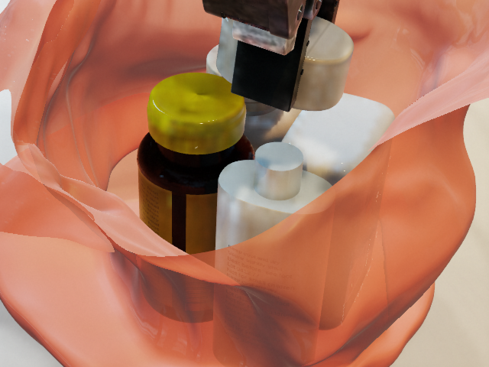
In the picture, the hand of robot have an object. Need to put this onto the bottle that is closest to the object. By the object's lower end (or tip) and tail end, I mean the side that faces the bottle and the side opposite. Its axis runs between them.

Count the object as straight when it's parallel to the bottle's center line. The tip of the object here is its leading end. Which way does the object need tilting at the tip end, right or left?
Right
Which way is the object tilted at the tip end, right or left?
Left
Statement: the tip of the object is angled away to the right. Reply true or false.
false
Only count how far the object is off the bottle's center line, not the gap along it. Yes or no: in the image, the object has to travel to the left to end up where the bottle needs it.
No
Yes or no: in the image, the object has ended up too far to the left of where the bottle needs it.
Yes
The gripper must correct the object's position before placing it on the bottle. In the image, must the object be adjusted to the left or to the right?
To the right
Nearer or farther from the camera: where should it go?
farther
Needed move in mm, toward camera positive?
-2.4 mm
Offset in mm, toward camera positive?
2.4 mm
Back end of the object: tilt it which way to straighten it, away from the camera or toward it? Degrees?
Away from the camera, 5°
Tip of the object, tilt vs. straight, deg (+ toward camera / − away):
-5°
